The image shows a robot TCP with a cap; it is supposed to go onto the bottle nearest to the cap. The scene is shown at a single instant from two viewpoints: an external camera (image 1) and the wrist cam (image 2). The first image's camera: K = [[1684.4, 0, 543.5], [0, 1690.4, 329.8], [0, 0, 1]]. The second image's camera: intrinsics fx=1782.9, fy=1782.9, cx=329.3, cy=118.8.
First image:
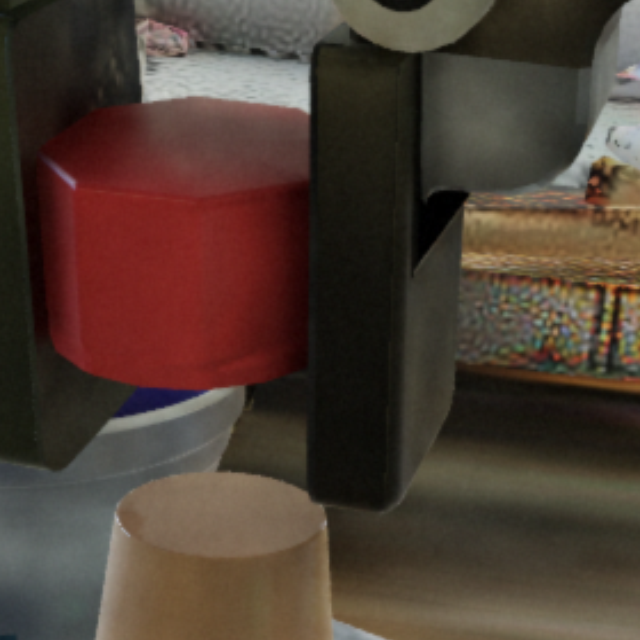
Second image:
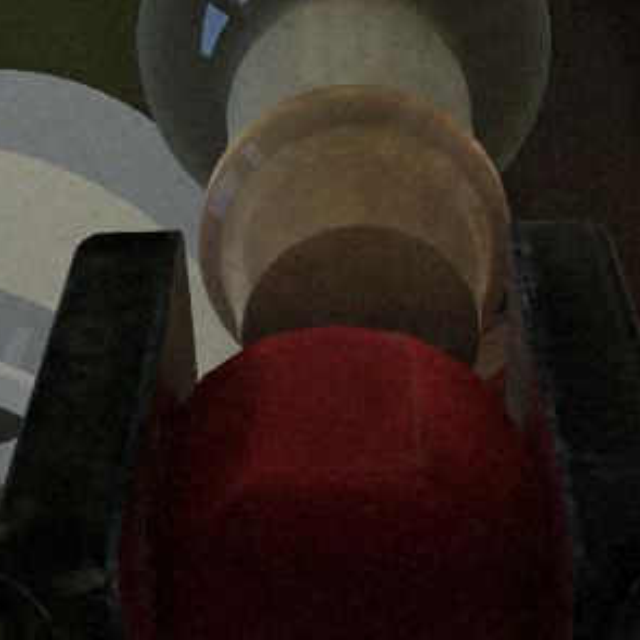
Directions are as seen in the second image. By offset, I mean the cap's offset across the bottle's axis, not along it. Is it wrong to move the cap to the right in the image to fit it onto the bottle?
No
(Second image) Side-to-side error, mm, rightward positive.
-2 mm
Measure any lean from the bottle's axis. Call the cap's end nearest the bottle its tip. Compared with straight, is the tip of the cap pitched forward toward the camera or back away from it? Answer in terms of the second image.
The tip is pitched forward toward the camera.
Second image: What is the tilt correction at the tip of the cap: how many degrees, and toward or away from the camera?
7.7° away from the camera
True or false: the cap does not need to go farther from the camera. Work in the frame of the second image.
True
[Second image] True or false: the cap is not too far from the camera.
False
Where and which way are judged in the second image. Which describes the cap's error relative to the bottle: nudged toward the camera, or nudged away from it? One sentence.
It's nudged away from the camera.
